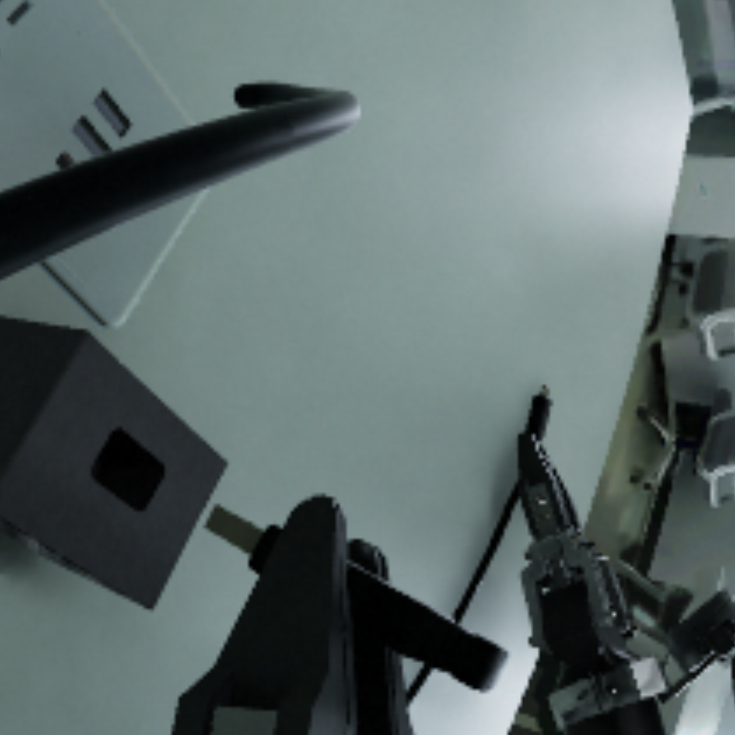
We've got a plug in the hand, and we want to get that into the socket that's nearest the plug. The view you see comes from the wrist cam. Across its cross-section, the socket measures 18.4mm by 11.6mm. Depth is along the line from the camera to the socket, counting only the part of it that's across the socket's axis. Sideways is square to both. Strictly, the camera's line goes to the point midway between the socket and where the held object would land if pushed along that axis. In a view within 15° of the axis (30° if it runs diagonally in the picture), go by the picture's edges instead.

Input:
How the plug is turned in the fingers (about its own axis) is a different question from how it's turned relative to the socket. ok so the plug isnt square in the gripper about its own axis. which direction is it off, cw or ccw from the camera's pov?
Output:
ccw

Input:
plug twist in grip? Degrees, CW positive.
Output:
-8°

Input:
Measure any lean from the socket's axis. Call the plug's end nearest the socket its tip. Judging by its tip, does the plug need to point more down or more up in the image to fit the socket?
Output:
down

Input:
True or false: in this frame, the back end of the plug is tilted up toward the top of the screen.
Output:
False

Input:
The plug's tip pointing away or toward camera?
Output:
away

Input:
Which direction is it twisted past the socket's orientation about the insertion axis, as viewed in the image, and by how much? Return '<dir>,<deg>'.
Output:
counterclockwise,8

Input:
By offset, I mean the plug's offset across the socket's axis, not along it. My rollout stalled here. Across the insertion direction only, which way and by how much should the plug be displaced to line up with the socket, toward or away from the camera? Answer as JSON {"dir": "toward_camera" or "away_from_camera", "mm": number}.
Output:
{"dir": "away_from_camera", "mm": 2.7}

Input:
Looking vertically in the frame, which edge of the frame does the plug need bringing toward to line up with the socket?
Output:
The top edge
